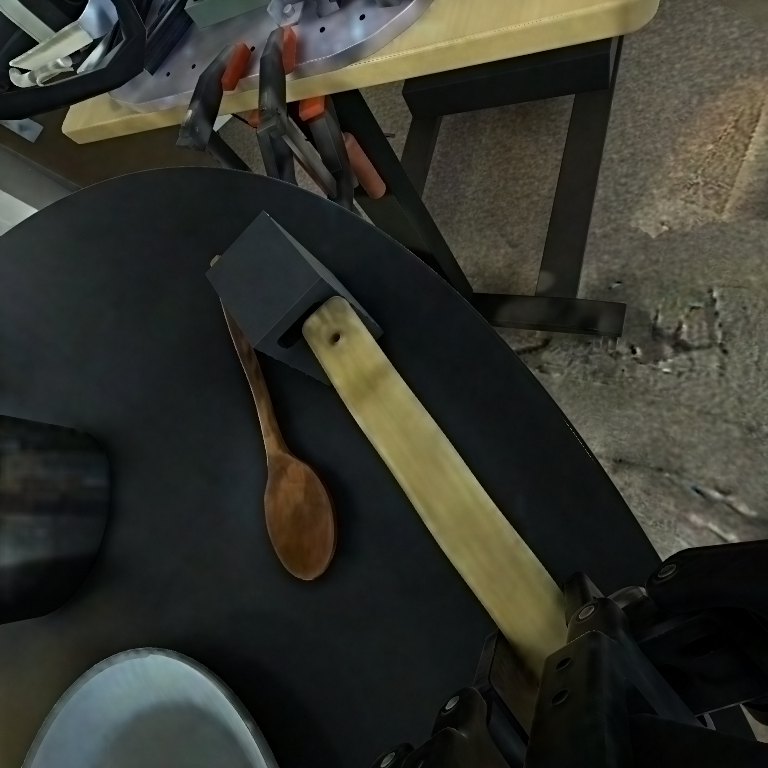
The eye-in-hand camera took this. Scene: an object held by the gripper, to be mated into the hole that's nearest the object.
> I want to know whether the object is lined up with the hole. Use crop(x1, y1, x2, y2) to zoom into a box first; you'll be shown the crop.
crop(200, 160, 520, 480)
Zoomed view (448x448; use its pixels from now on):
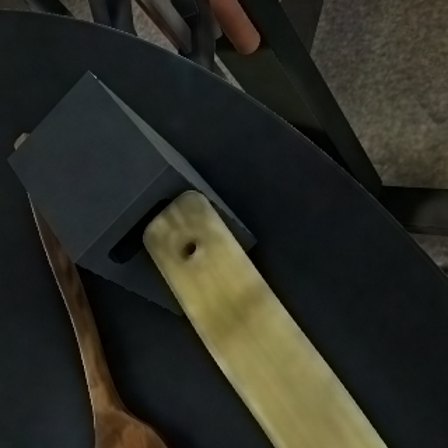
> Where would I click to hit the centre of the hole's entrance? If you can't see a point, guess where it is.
[143, 231]
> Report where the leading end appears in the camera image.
[168, 211]
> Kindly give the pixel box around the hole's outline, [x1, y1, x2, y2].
[108, 198, 177, 264]
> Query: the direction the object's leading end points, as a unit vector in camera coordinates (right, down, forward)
[-0.51, -0.72, 0.48]
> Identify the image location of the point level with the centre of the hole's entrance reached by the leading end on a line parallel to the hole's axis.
[164, 206]
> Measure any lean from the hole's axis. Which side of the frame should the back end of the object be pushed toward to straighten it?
Right
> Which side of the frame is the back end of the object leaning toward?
Left
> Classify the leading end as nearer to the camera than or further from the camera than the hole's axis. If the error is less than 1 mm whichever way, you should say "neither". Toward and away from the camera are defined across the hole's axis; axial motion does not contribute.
nearer
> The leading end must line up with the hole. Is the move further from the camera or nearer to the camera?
further
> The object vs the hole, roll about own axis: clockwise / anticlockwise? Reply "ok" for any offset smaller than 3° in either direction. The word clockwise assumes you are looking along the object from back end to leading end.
ok
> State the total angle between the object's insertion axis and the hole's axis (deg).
3
